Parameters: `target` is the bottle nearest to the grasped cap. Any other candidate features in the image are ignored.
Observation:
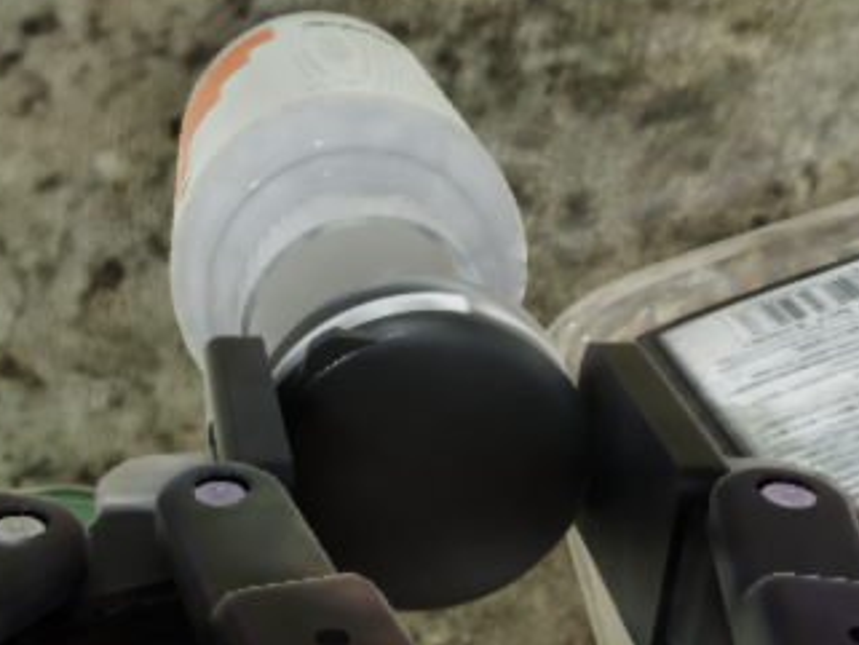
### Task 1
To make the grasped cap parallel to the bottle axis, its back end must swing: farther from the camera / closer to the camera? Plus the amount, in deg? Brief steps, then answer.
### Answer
Leading end at (407, 421)
10 mm back along its center line: (418, 462)
If it were straight, that would be at (418, 456)
The difference has a component of 6.3 px farther from the camera
At about 7.5 px/mm, that's 6.3 / 7.5 = 0.8 mm
Its back end leans asin(0.8 / 10) = 5° that way, so its leading end points closer to the camera
Answer: 5° closer
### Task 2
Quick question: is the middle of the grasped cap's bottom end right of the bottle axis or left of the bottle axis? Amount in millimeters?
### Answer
2.1 mm right
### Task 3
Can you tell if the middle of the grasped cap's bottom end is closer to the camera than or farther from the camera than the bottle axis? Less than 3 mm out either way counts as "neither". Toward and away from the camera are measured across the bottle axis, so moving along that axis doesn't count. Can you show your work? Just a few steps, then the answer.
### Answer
Leading end at (407, 421), bottle at (365, 338)
Gap along the axis ≈ 5.1 mm
Pushed straight on, it lands at (402, 405)
Its miss has a component of 74.9 px farther from the camera
Scale that way ≈ 7.25 px/mm
Offset = 74.9 / 7.25 = 10.3 mm
Answer: farther
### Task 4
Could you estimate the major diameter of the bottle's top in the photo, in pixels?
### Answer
255
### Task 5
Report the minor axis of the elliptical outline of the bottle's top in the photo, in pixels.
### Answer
232
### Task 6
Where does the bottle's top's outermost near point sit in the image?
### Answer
(329, 220)
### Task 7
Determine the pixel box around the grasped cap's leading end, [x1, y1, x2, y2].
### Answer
[248, 273, 568, 552]
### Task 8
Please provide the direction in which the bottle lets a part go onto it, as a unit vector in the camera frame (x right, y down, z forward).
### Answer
[-0.01, -0.45, 0.89]
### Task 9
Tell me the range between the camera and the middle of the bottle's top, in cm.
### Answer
17.6 cm
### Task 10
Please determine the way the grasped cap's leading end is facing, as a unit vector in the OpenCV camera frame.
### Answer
[-0.01, -0.52, 0.85]
